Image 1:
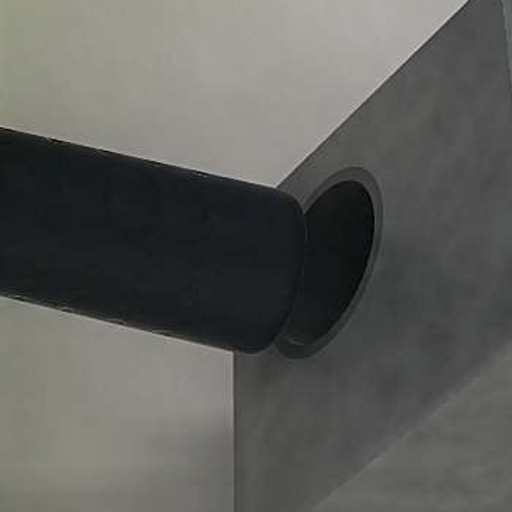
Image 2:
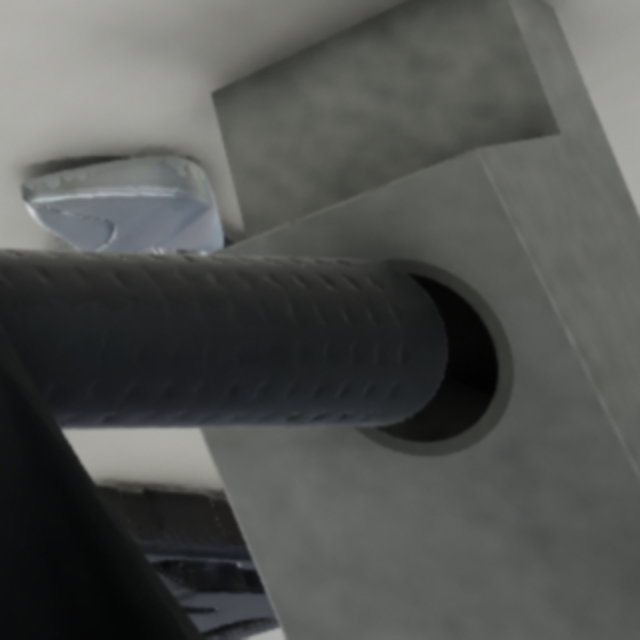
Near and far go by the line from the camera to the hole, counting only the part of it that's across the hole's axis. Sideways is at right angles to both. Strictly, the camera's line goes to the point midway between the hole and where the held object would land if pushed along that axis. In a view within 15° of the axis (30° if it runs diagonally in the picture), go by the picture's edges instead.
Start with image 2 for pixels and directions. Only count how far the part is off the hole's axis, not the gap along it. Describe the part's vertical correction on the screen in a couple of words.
Move it down
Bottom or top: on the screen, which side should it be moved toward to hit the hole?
bottom
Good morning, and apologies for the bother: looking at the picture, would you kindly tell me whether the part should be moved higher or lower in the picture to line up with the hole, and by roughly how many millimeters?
Lower, by 3.7 mm
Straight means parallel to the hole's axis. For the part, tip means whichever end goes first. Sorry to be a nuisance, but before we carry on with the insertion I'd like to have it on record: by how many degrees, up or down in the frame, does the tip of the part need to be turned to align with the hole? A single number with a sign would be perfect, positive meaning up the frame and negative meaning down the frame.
+10°
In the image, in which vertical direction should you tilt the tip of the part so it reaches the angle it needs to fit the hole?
Up
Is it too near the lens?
No
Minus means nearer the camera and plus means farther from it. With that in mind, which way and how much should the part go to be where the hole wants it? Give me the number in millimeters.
-1.7 mm
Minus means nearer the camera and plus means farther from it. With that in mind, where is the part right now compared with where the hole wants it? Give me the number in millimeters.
+1.7 mm
